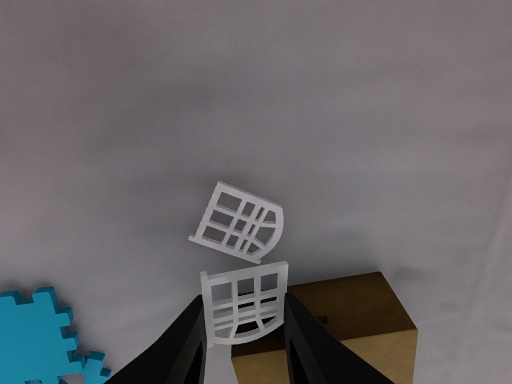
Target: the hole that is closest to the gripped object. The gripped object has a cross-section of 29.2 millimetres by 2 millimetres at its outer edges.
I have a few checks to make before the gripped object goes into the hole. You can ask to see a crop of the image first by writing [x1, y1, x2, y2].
[100, 94, 390, 384]
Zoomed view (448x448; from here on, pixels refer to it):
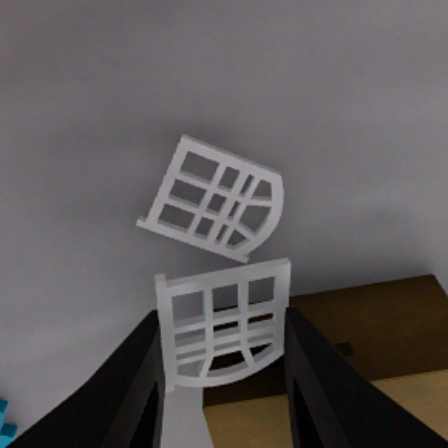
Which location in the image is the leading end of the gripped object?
[226, 380]
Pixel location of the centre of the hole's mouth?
[291, 357]
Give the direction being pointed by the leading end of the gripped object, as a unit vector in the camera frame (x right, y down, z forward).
[0.00, 0.91, 0.42]
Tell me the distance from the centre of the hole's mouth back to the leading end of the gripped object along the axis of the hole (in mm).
2.9
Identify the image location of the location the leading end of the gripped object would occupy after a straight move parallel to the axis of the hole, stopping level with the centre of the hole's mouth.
[228, 388]
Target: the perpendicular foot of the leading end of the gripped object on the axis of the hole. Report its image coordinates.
[290, 349]
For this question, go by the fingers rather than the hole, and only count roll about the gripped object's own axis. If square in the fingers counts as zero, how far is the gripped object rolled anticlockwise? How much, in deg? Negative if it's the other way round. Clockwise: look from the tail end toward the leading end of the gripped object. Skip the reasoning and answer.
14.9
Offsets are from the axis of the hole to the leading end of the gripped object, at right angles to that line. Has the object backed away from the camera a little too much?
No
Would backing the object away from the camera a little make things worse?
No
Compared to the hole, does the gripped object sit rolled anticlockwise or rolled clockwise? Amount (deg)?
14.0° anticlockwise
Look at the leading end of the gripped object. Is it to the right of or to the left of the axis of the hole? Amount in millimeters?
16.9 mm left
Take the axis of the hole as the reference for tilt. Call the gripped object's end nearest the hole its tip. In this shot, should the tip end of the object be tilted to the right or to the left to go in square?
It should be tilted to the right.
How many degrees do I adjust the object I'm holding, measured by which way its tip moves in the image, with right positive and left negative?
9.5°
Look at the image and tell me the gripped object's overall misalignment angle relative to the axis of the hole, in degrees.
9.5
